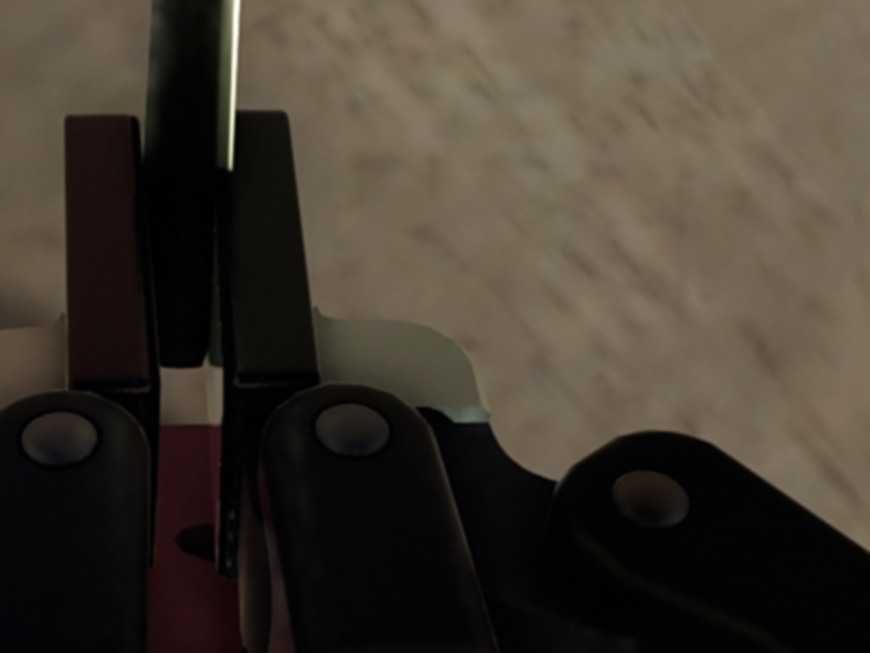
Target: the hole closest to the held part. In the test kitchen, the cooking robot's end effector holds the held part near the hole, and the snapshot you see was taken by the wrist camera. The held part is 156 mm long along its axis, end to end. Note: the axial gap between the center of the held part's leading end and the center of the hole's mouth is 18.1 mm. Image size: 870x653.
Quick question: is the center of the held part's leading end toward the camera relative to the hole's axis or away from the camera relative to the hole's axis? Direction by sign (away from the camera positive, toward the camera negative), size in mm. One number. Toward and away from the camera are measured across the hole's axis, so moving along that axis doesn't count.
2.2
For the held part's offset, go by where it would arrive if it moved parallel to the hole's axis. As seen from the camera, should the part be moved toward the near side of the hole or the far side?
near
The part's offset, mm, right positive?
-6.4 mm
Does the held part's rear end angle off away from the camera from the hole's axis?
No
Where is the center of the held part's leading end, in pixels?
(178, 365)
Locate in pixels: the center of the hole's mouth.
(238, 544)
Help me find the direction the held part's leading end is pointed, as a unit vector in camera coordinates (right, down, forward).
[-0.05, 0.82, 0.57]
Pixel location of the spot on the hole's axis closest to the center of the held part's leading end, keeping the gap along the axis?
(249, 383)
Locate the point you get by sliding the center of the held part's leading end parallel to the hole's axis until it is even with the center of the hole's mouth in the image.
(170, 524)
